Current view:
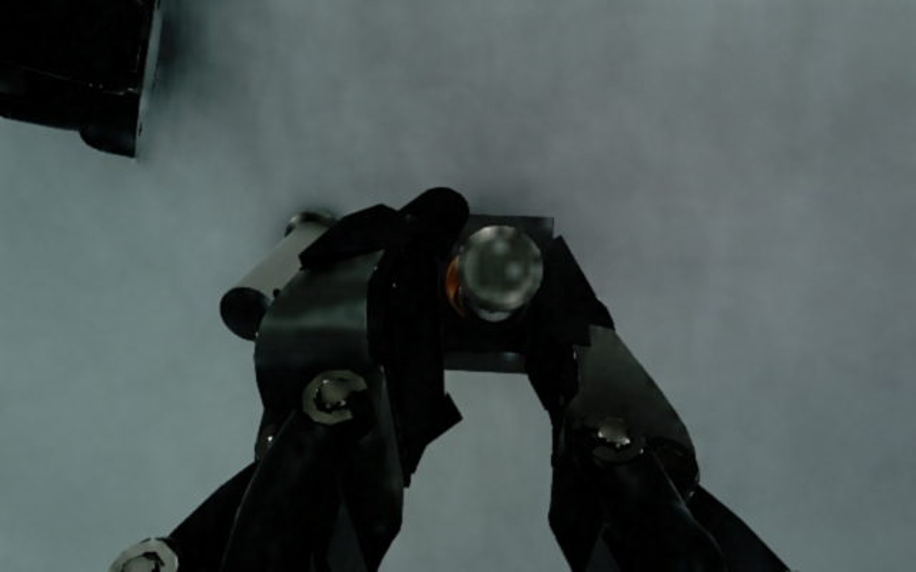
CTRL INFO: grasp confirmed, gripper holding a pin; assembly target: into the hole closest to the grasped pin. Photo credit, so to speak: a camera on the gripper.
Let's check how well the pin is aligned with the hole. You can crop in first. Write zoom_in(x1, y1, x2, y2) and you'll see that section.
zoom_in(330, 130, 630, 430)
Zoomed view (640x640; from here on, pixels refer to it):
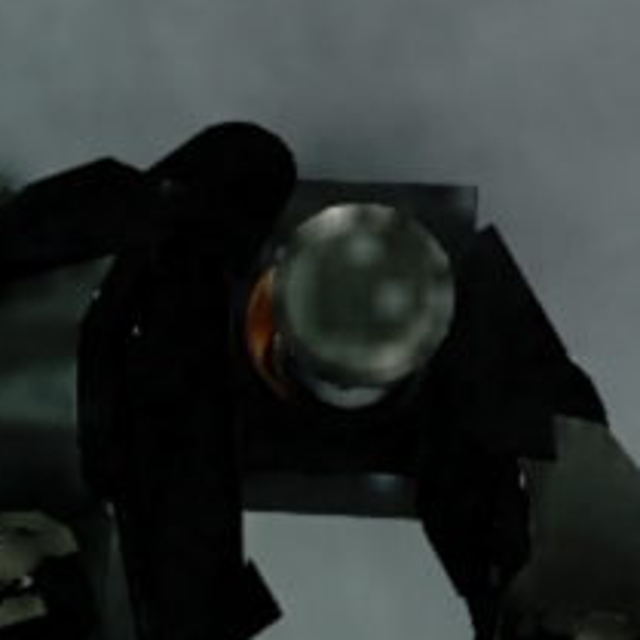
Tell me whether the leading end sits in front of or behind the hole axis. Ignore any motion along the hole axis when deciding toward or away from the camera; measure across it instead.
in front
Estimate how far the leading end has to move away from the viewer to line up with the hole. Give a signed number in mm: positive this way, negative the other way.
4.8
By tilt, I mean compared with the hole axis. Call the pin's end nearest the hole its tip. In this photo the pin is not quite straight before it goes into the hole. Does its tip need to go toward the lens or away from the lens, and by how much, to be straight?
Toward the lens, 11°
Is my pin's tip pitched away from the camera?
Yes.
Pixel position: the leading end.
(349, 353)
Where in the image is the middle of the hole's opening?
(336, 324)
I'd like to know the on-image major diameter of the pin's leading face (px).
153
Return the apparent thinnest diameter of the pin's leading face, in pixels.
151
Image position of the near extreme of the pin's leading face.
(346, 429)
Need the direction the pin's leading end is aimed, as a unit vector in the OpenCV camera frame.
[0.05, 0.09, 1.00]
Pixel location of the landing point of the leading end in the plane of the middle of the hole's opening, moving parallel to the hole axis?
(349, 360)
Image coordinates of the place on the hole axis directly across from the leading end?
(336, 316)
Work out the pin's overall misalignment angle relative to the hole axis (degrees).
11
